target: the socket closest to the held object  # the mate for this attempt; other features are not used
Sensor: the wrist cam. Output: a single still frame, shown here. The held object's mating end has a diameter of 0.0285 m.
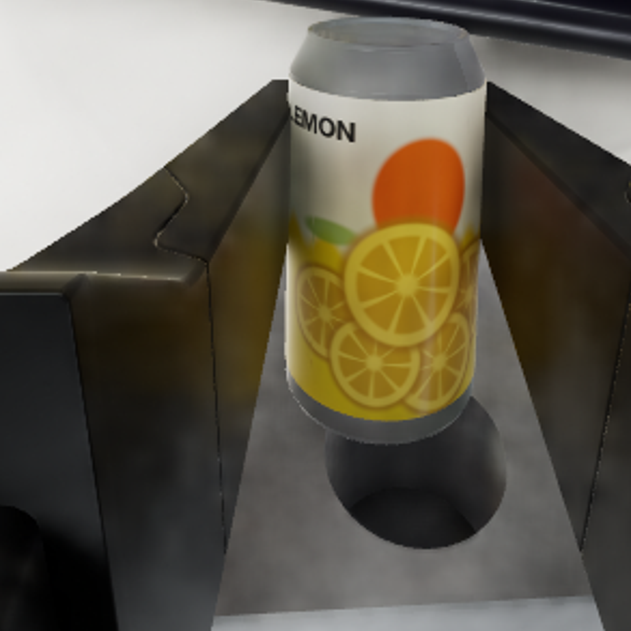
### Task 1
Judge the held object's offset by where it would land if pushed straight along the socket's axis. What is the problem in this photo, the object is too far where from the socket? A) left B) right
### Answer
A
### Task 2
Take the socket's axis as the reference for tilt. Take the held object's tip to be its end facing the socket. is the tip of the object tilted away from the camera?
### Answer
no
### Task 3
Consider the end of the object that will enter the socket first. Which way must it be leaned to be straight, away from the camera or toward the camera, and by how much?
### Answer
Away from the camera, 10°
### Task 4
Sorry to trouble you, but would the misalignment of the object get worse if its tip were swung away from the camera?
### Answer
No
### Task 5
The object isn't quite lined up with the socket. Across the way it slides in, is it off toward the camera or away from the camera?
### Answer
toward
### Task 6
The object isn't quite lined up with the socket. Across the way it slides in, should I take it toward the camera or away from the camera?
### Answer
away
